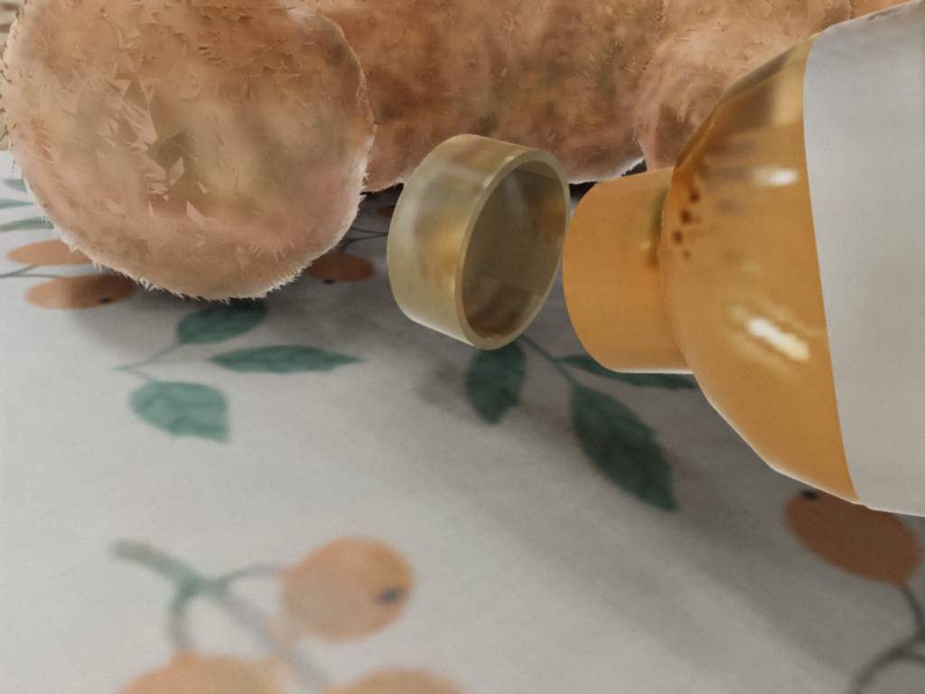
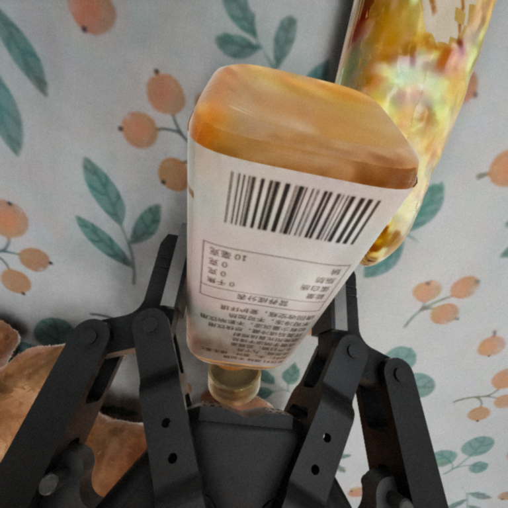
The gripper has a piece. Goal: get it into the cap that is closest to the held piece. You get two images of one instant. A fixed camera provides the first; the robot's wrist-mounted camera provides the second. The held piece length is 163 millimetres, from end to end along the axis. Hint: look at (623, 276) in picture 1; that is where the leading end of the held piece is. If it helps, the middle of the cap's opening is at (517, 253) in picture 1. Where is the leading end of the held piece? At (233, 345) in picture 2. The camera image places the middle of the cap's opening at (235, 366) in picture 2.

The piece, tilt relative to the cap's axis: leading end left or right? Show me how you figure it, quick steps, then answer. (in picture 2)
Leading end at (233, 345)
50 mm back along its center line: (244, 309)
If it were straight, that would be at (235, 284)
The difference has a component of 9.2 px right
At about 1.64 px/mm, that's 9.2 / 1.64 = 5.6 mm
Its back end leans asin(5.6 / 50) = 6° that way, so its leading end points left
Final answer: left

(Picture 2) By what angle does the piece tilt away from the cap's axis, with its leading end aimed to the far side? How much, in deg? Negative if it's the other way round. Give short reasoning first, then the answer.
If it were straight, the piece would be seen about 48° from end-on
It's seen about 25° from end-on
Its back end leans 48 - 25 = 23° to the near side, so its leading end points to the far side
Final answer: 23

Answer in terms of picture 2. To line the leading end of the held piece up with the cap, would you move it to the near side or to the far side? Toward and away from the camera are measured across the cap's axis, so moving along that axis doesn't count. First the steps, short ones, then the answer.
Picture 2: leading end at (233, 345), cap at (235, 366)
Picture 1: leading end at (623, 276), cap at (517, 253)
Let g be the gap along the axis, d the offset away from picture 2's camera, and s the offset to the right in picture 2
s ≈ -2.2 mm
In picture 2 it looks 14.1 mm out along the axis: 0.69 g + 0.72 d + 0.01 s = 14.1
In picture 1 it looks -2.0 mm across the axis (down is positive): 0.92 d + 0.4 s = -2.0
Solving: g = 21.7 mm, d = -1.2 mm
Final answer: far side
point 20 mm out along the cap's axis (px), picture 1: (609, 283)
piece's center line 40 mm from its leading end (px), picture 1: (859, 253)
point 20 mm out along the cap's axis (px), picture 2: (236, 346)
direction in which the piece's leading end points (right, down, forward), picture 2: [-0.18, 0.67, 0.72]
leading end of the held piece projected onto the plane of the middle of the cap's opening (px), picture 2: (232, 368)
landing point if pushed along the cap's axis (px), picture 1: (524, 245)

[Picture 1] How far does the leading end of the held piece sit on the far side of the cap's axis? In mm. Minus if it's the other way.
1.5

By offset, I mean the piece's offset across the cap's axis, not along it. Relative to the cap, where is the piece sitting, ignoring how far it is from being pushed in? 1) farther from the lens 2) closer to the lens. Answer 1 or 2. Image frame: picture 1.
1
